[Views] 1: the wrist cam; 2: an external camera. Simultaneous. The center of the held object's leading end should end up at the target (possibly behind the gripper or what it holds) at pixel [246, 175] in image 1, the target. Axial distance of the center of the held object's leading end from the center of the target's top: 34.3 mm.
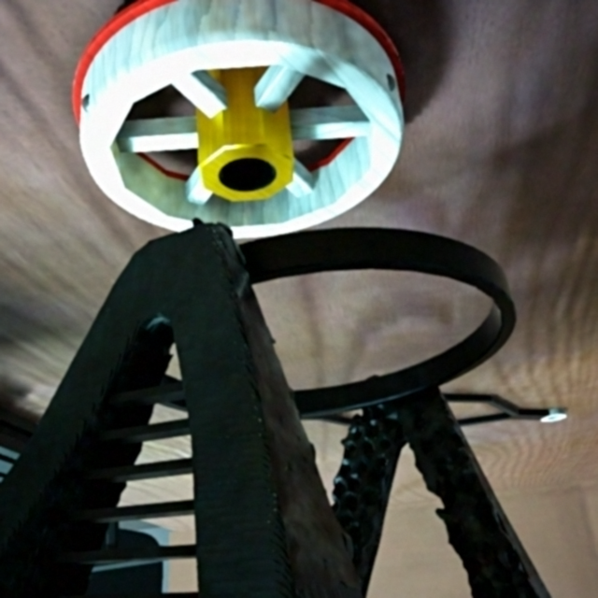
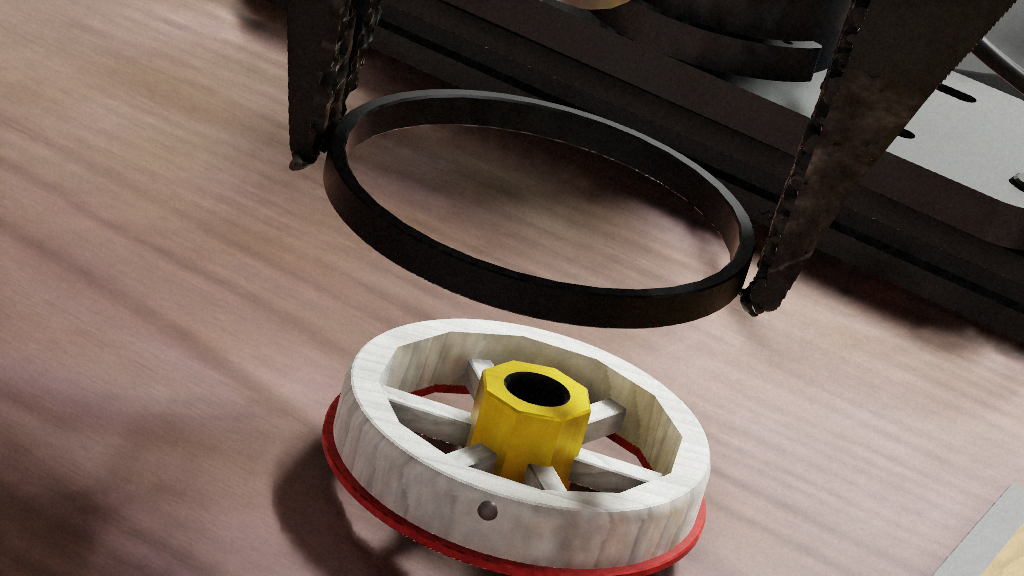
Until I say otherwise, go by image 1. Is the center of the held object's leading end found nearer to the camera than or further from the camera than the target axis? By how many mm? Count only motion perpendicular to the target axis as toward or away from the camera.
3 mm further

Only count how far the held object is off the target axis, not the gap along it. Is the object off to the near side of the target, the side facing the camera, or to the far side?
far

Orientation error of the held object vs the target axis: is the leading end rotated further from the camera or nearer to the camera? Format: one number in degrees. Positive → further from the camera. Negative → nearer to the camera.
1

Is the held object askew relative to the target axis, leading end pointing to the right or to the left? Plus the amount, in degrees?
1° left

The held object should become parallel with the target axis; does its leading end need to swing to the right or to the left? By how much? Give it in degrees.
1° right

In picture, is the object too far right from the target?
Yes
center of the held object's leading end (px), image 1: (314, 329)
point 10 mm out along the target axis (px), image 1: (250, 217)
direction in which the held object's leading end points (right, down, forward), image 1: [-0.11, -0.89, 0.44]
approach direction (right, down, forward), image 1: [-0.09, -0.90, 0.43]
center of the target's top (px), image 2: (537, 388)
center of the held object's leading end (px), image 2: (536, 217)
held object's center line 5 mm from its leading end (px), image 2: (543, 191)
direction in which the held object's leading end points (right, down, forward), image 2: [-0.24, 0.86, 0.45]
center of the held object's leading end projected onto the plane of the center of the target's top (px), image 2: (488, 395)
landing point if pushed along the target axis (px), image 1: (298, 178)
